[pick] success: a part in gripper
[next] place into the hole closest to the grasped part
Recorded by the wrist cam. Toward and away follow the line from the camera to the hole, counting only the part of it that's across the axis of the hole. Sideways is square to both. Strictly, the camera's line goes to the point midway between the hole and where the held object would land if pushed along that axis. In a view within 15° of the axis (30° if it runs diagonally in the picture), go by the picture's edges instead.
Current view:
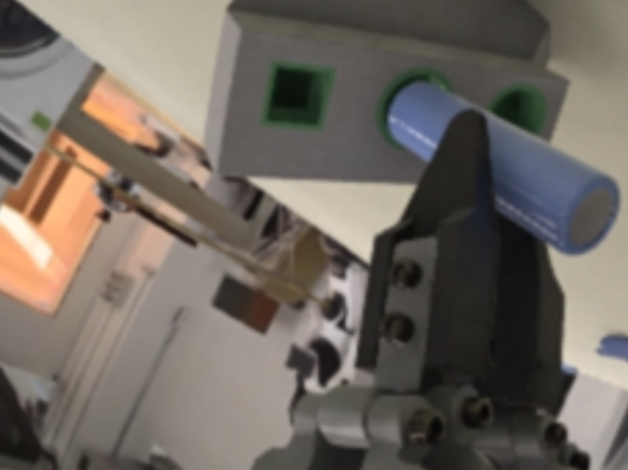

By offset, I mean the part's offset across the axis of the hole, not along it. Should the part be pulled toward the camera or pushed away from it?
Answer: pushed
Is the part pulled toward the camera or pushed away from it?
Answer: pulled
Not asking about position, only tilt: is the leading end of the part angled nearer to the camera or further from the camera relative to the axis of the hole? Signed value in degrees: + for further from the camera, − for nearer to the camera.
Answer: -3
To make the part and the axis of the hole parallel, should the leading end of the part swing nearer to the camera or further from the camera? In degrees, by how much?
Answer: Further, 3°
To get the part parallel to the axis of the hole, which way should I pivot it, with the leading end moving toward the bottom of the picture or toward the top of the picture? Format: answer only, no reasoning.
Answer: Up
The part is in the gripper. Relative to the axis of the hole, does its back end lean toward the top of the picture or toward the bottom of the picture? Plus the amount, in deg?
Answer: Up, 5°
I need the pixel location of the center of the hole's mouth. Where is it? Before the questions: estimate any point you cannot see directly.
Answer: (416, 109)
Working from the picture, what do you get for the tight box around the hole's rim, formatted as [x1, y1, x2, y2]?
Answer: [383, 75, 448, 142]
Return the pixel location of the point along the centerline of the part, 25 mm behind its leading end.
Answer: (470, 145)
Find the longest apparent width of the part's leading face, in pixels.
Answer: 67 px
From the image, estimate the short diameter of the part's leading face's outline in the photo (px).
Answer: 53 px
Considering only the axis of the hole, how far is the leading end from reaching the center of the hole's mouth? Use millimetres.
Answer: 7 mm
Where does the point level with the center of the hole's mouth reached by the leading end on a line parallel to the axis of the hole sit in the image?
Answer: (404, 104)
